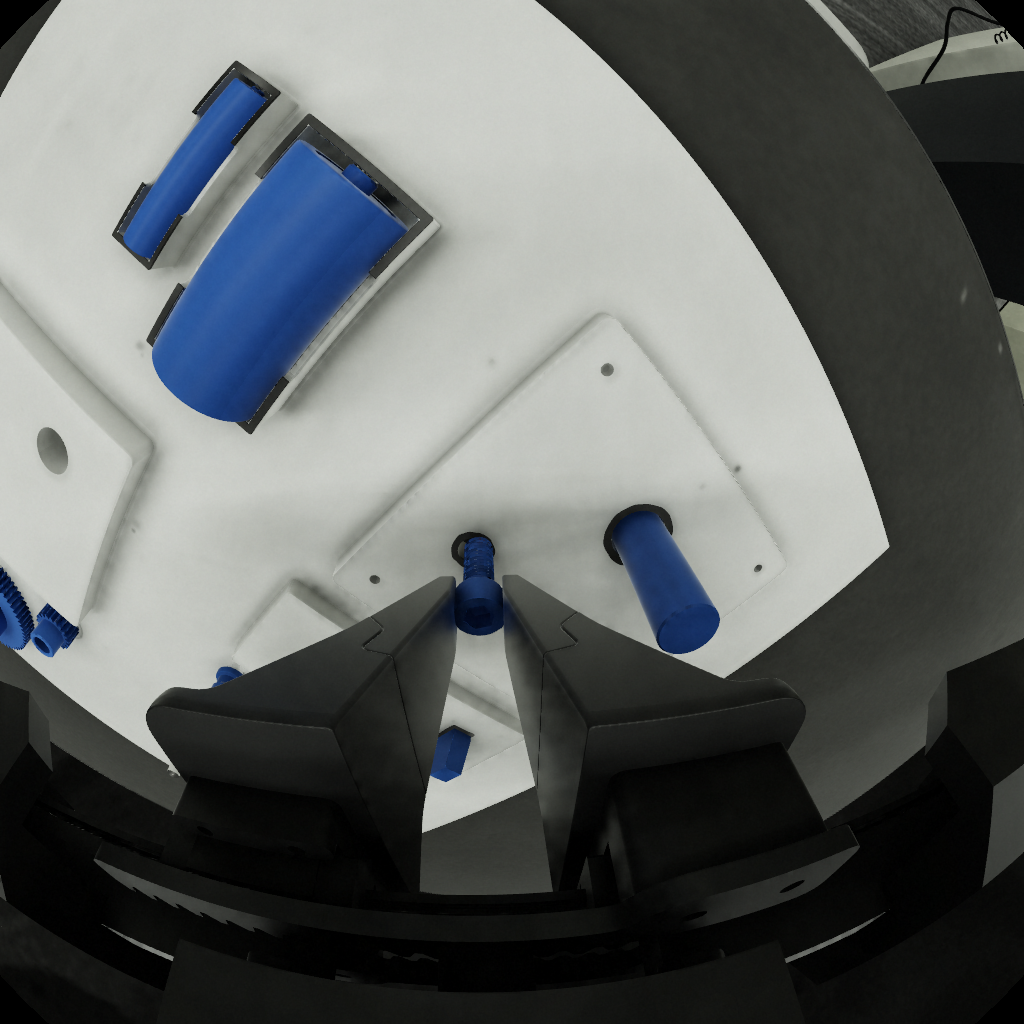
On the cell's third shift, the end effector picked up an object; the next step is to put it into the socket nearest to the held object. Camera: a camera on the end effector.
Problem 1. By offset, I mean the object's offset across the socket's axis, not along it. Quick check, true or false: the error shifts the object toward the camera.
True
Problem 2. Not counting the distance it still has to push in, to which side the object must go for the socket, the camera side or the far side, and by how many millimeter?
To the far side, 2.1 mm.
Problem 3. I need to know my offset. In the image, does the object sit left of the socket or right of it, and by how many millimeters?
Right of it, 1.6 mm
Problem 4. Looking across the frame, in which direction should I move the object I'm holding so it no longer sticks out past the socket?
To the left.
